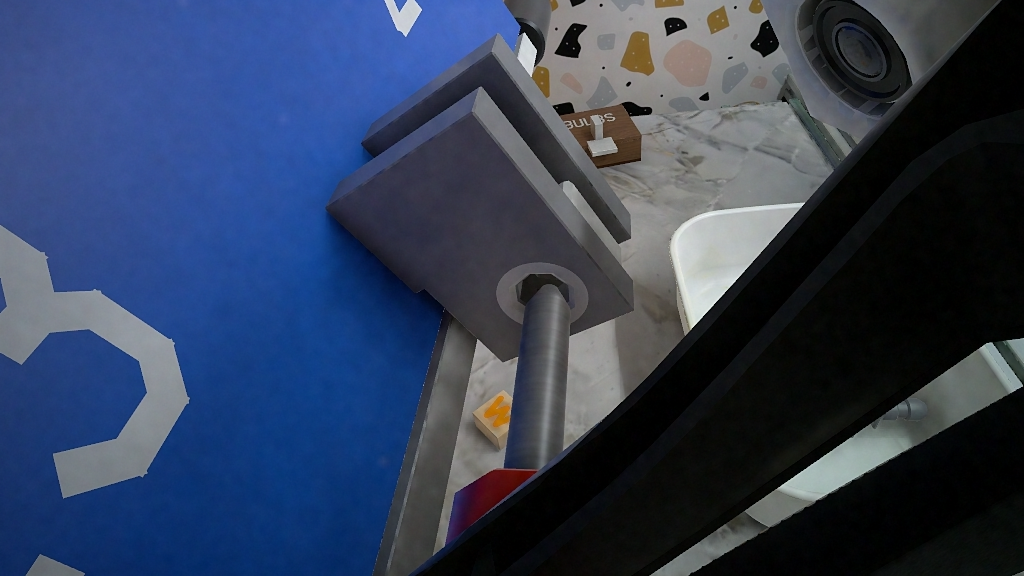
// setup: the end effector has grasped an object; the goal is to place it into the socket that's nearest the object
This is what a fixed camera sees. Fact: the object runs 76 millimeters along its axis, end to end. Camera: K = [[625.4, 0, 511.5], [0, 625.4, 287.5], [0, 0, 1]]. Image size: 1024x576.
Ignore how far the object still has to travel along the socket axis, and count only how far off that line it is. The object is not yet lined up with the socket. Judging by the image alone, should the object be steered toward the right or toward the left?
Toward the left
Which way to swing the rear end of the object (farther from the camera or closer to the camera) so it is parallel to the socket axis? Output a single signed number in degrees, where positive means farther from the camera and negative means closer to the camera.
1.4
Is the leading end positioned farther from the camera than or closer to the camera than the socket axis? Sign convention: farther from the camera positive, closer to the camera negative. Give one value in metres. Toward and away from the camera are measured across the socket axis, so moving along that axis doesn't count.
-0.0079
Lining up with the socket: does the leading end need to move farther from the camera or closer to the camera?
Farther
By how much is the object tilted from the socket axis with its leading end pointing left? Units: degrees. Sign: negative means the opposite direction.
0.3
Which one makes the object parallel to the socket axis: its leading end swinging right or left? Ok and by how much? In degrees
Right, 0.3°
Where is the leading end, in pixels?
(549, 289)
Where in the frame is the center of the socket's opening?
(541, 297)
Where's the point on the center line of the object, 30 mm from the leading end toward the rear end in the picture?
(534, 454)
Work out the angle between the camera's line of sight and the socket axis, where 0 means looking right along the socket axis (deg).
44.4°
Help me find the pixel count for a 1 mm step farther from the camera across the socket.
4.1
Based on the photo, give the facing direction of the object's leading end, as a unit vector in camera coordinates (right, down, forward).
[0.11, -0.67, 0.74]
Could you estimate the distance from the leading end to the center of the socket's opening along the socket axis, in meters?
0.0062 m
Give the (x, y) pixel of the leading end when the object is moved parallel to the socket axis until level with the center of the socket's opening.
(552, 263)
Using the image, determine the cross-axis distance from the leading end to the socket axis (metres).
0.0080 m
